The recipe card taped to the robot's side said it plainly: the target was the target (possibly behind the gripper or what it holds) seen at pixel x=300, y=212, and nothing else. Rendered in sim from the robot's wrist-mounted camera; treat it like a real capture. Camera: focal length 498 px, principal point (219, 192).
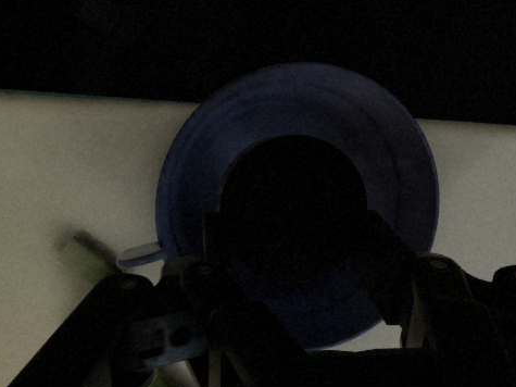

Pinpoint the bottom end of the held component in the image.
(285, 203)
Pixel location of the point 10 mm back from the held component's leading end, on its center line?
(291, 208)
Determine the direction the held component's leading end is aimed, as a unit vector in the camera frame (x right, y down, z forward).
[-0.07, -0.12, 0.99]
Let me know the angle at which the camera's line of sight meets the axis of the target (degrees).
15.5°
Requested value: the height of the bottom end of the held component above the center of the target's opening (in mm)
4 mm
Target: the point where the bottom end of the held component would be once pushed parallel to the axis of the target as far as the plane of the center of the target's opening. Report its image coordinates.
(283, 202)
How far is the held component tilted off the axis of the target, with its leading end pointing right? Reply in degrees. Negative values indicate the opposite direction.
-0.7
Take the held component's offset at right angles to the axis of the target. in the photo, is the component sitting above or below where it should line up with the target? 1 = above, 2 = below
1
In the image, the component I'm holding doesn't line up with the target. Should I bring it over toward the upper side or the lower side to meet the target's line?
lower
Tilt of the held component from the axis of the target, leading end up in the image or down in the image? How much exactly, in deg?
up, 0.6°
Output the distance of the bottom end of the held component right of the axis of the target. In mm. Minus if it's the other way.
-6
